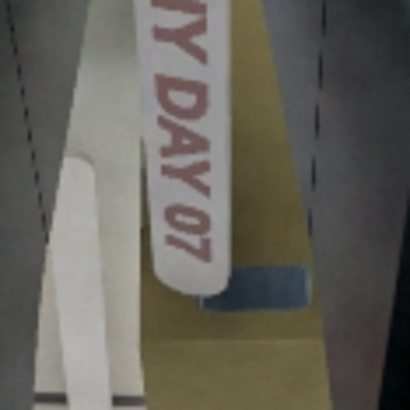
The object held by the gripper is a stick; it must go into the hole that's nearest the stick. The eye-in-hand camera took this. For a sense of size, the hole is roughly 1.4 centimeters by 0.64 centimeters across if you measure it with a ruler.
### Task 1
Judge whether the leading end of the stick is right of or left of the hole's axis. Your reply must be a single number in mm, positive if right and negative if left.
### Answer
-7.9
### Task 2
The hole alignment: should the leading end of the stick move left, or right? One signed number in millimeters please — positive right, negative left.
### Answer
+7.9
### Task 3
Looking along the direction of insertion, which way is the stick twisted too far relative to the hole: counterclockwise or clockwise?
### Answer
clockwise
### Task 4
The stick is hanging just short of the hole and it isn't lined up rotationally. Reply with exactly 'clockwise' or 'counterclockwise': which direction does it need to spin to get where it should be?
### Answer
counterclockwise
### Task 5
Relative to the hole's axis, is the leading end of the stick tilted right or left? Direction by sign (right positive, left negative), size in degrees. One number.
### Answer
-1
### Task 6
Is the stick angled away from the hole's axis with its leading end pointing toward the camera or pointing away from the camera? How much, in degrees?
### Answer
1° toward
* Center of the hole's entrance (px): (253, 288)
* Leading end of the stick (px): (192, 288)
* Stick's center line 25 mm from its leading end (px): (188, 178)
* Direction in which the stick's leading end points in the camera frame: [-0.01, 0.59, 0.81]
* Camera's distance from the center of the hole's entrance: 21.4 cm
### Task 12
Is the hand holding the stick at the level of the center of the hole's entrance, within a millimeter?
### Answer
Yes
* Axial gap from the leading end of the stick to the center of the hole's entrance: 0.4 mm
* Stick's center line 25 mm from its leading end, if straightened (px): (186, 180)
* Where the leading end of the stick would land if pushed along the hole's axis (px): (192, 290)
